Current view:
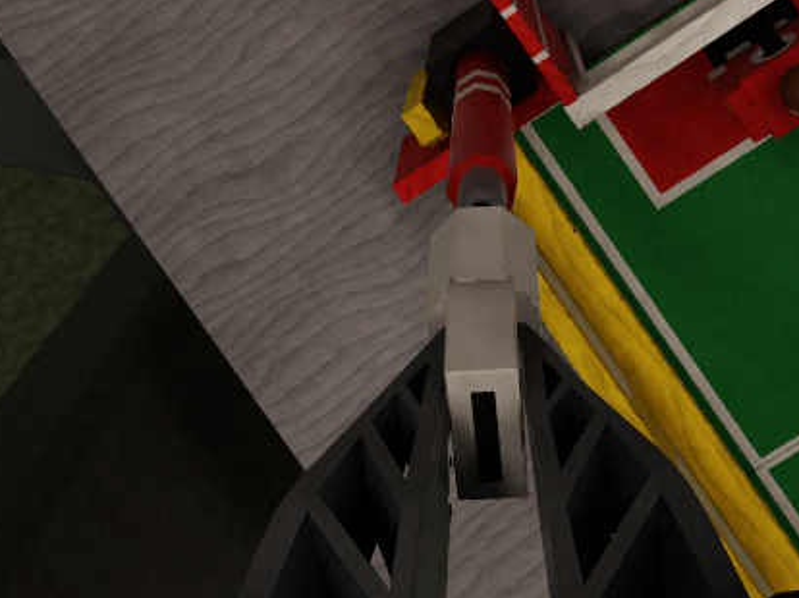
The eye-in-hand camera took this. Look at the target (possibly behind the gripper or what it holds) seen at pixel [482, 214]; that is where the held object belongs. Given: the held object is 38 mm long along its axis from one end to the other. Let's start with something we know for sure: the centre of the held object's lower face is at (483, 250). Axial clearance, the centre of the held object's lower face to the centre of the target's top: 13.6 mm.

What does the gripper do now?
Swing the held object's tail end 14 deg toward the viewer, pivoting on its leading end. Shift the held object 0.7 mm toward the viewer. Then slide it straight on.
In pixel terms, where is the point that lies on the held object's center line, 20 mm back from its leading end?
(485, 338)
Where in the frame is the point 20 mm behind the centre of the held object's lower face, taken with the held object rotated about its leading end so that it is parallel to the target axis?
(483, 306)
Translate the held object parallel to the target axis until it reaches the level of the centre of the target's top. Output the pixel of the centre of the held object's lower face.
(483, 218)
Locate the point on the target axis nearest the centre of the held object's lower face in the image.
(482, 245)
